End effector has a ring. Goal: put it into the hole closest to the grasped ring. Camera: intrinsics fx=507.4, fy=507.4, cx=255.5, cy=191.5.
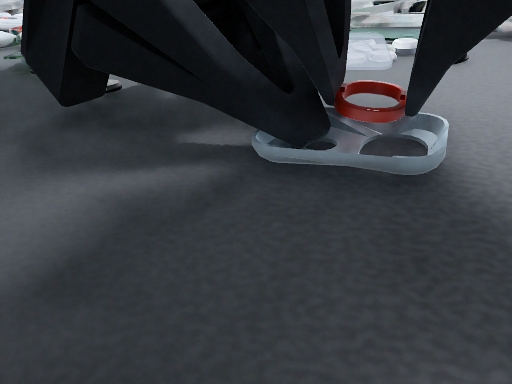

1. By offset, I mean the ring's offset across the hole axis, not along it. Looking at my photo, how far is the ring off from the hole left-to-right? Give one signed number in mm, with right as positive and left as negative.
+6 mm
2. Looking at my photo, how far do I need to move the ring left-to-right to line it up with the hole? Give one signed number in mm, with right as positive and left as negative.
-6 mm
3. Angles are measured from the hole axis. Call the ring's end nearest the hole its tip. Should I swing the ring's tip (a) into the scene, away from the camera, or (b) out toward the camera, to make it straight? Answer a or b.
b
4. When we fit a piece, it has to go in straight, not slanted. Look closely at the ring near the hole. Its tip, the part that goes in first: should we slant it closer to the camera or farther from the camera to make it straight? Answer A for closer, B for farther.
A
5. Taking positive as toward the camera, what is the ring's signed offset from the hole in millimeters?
-14 mm
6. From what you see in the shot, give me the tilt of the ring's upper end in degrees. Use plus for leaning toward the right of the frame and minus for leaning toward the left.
5°
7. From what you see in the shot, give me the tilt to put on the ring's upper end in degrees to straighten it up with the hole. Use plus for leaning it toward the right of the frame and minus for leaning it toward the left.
-5°
